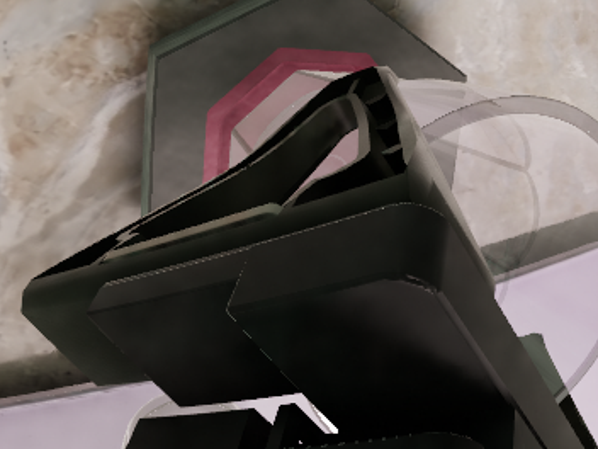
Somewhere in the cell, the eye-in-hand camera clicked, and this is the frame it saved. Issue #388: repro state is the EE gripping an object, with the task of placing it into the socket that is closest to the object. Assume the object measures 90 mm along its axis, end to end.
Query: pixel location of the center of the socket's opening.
[313, 160]
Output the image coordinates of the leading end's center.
[324, 170]
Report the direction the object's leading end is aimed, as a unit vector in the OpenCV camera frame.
[-0.42, -0.18, 0.89]
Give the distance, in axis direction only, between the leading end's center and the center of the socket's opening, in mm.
18.2 mm
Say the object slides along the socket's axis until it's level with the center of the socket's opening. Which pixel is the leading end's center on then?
[307, 154]
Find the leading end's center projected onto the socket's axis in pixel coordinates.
[331, 176]
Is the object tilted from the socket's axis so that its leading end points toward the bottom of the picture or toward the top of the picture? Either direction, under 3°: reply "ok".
ok
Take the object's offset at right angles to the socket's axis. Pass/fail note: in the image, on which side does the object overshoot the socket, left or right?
Left
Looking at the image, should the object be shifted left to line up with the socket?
No
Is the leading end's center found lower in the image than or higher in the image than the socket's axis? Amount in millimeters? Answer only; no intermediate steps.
Higher, 2.1 mm
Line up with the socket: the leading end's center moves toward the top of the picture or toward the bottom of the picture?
Down
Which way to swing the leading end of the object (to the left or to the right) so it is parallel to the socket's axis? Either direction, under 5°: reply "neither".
neither
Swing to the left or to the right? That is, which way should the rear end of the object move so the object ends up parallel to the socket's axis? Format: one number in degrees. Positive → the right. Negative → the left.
-4
